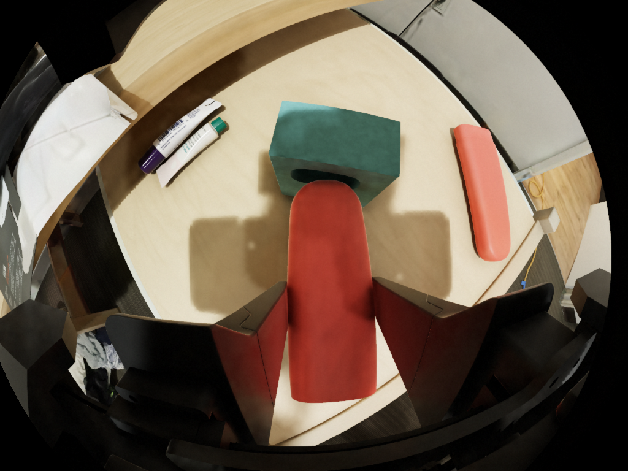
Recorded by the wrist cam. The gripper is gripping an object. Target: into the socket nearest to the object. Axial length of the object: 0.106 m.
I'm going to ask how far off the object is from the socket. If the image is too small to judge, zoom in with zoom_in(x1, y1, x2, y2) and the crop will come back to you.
zoom_in(170, 131, 510, 471)
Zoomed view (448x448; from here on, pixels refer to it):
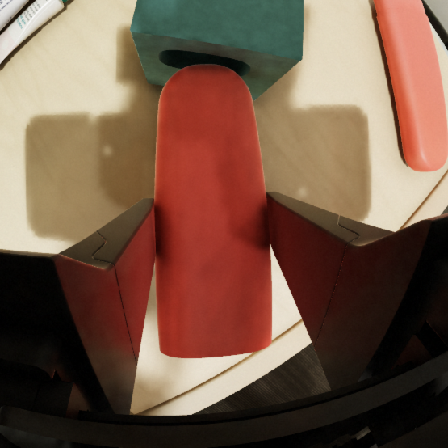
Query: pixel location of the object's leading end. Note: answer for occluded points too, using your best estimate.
(203, 68)
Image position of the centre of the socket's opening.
(204, 63)
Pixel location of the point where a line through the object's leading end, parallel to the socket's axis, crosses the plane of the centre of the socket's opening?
(204, 62)
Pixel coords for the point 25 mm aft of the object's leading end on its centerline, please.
(207, 132)
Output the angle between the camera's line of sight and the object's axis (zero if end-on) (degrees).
68
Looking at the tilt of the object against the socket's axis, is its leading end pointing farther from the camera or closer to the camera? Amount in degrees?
4 degrees farther
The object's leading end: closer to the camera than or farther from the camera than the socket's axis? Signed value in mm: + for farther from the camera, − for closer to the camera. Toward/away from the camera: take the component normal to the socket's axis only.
-2
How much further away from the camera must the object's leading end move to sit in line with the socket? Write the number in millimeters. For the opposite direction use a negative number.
2
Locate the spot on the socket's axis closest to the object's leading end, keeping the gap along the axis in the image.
(203, 70)
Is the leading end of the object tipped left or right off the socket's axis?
Left
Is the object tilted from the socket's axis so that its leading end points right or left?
Left
